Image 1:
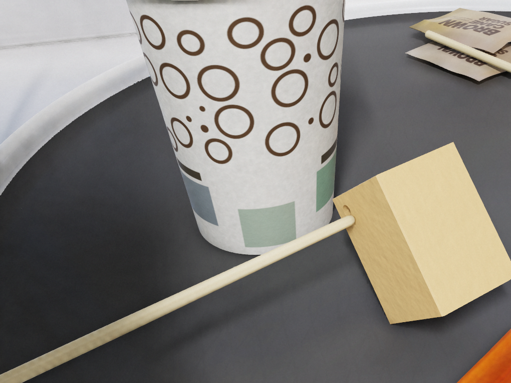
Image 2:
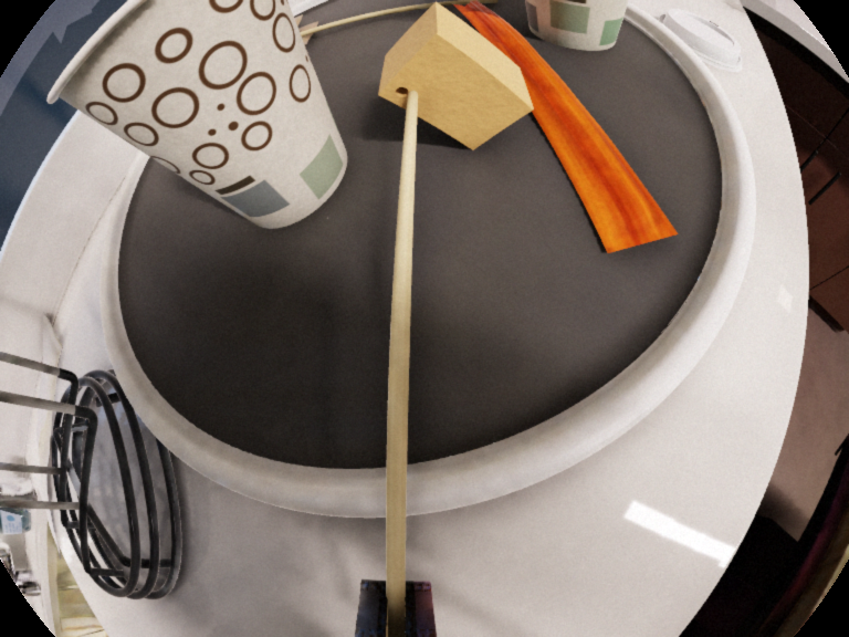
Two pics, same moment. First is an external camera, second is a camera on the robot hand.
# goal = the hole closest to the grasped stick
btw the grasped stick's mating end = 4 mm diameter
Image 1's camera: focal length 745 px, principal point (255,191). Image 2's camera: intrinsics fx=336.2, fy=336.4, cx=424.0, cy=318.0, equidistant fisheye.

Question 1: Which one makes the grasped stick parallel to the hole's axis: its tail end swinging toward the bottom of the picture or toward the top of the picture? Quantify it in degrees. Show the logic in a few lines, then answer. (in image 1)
Leading end at (353,218)
50 mm back along its center line: (226,278)
If it were straight, that would be at (227,275)
The difference has a component of 1.7 px toward the bottom of the picture
At about 3.15 px/mm, that's 1.7 / 3.15 = 0.5 mm
Its tail end leans asin(0.5 / 50) = 1° that way, so its leading end points toward the top of the picture
Answer: up, 1°
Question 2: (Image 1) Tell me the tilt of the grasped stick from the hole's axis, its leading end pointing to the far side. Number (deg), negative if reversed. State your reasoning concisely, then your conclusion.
Leading end at (353,218)
50 mm back along its center line: (226,278)
If it were straight, that would be at (227,275)
The difference has a component of 1.6 px to the far side
At about 0.98 px/mm, that's 1.6 / 0.98 = 1.6 mm
Its tail end leans asin(1.6 / 50) = 2° that way, so its leading end points to the near side
Answer: -2
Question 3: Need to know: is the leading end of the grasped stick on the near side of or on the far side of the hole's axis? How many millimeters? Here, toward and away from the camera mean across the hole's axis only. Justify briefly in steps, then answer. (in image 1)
Image 1: leading end at (353,218), hole at (347,211)
Image 2: leading end at (413,92), hole at (401,92)
Let g be the gap along the axis, d the offset away from image 1's camera, and s the offset downward in image 1
s ≈ 3.2 mm
In image 1 it looks -0.9 mm out along the axis: 0.88 g + 0.48 d = -0.9
In image 2 it looks 4.0 mm across the axis (right is positive): -0.53 d + 0.85 s = 4.0
Solving: g = 0.3 mm, d = -2.4 mm
Answer: near side, 2.4 mm
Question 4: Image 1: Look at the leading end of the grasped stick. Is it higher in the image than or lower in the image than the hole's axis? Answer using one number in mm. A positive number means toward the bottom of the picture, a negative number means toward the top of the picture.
+3.2
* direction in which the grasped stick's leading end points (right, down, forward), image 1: [0.86, -0.37, 0.36]
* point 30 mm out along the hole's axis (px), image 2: (397,146)
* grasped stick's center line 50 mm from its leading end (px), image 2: (406,201)
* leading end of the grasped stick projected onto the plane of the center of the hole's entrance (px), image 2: (413,92)
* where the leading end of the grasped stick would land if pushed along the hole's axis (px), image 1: (353,218)
